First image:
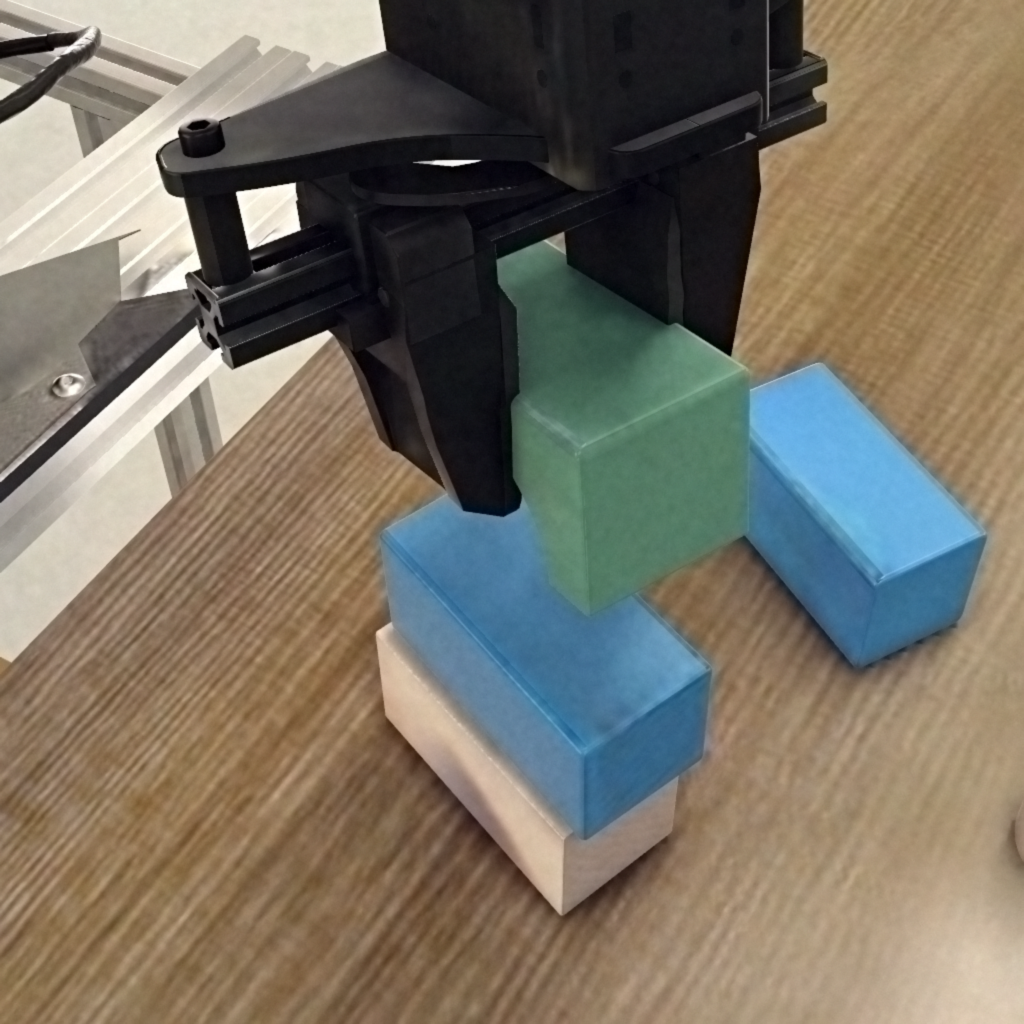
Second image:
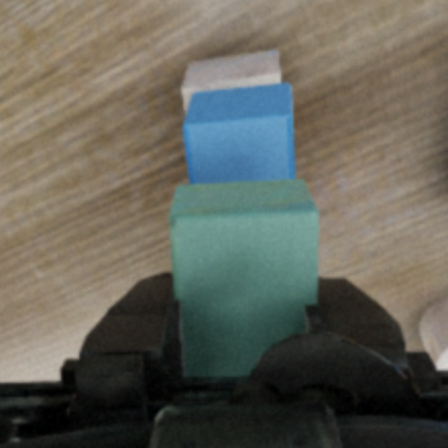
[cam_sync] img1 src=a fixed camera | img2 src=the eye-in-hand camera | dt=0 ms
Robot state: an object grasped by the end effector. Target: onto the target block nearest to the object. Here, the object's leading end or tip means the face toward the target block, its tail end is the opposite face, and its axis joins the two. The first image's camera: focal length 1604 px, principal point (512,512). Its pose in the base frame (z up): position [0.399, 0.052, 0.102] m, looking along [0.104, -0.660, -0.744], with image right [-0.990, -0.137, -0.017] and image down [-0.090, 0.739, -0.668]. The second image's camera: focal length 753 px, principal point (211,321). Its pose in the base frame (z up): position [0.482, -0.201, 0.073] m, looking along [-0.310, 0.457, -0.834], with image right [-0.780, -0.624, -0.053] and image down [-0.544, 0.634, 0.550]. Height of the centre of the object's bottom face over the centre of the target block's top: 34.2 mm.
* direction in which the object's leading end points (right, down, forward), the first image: [0.10, 0.78, 0.62]

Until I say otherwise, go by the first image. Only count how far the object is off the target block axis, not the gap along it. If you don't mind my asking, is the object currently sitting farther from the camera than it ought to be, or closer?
closer

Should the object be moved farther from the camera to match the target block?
Yes
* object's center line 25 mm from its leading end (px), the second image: (243,344)
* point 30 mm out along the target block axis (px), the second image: (243,279)
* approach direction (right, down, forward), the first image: [0.02, 0.67, 0.74]

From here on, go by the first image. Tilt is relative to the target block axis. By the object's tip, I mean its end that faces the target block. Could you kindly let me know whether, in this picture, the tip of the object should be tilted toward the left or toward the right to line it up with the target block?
The tip should be tilted toward the left.

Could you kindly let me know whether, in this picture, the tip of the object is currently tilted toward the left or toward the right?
The tip is tilted toward the right.
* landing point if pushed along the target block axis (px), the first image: (553,612)
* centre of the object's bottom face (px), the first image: (554,480)

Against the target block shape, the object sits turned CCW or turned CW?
CW

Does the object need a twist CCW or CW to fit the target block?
It needs a 3° twist CCW.
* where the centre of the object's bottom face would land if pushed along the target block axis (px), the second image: (245,240)
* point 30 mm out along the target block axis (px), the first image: (538,480)

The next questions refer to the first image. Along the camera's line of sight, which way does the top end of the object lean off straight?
Away from the camera

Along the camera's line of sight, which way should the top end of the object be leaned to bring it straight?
Toward the camera
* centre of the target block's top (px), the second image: (245,226)
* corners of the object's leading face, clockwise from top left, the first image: (379,432), (525,366), (751,534), (589,620)
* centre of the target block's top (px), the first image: (539,595)
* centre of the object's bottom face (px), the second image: (243,303)
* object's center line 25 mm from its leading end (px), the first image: (540,348)

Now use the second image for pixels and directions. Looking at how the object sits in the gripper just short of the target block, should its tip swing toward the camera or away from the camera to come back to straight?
Its tip should swing 11° toward the camera.

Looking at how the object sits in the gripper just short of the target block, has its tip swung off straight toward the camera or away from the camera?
Its tip has swung 11° away from the camera.
